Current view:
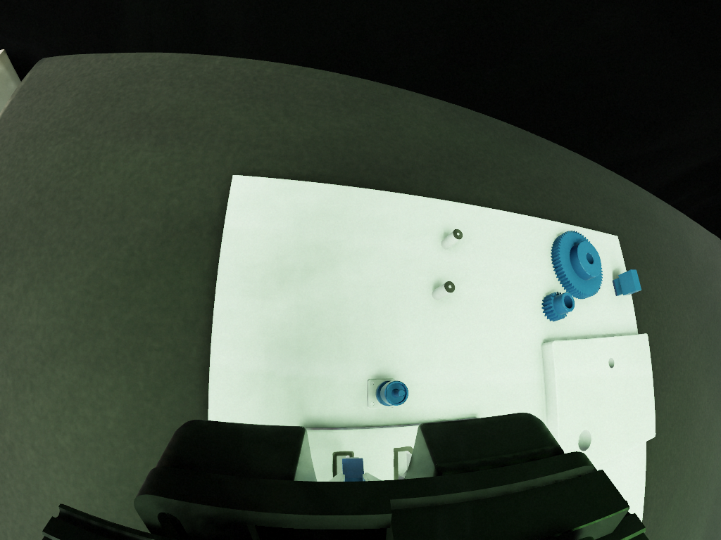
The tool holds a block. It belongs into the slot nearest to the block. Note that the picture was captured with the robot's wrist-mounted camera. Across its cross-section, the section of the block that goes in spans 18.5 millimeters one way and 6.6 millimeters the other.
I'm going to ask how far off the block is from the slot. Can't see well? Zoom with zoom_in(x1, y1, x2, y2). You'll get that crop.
zoom_in(310, 410, 410, 510)
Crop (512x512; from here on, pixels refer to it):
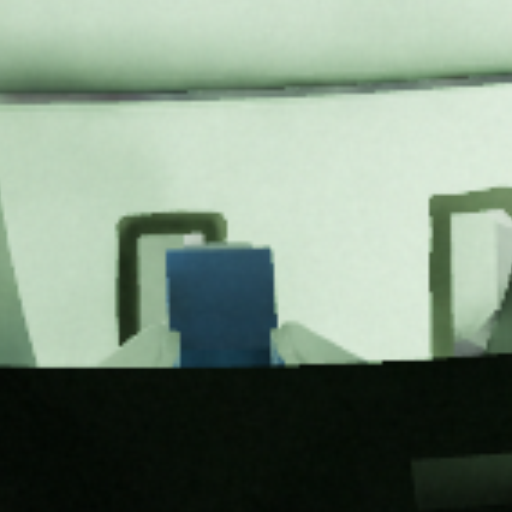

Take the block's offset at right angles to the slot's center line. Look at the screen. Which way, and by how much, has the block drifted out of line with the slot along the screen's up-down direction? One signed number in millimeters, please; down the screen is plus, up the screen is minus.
-3.8 mm

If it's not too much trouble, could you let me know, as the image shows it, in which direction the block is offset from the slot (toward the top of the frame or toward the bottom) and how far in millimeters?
Toward the top of the frame, 3.8 mm

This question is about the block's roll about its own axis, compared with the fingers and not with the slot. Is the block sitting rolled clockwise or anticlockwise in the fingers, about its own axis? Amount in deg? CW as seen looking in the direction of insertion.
anticlockwise, 1°

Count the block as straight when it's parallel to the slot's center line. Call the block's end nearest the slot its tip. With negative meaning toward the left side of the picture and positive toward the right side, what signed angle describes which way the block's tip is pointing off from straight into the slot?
+12°
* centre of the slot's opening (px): (173, 317)
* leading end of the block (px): (220, 333)
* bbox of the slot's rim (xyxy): [137, 232, 208, 401]
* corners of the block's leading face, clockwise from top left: (182, 244), (251, 242), (257, 419), (188, 421)
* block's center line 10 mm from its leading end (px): (222, 357)
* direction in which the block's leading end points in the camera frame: [-0.04, 0.33, 0.94]
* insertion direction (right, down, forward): [-0.25, 0.33, 0.91]
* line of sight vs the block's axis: 14°
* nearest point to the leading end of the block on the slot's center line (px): (226, 369)
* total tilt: 12°
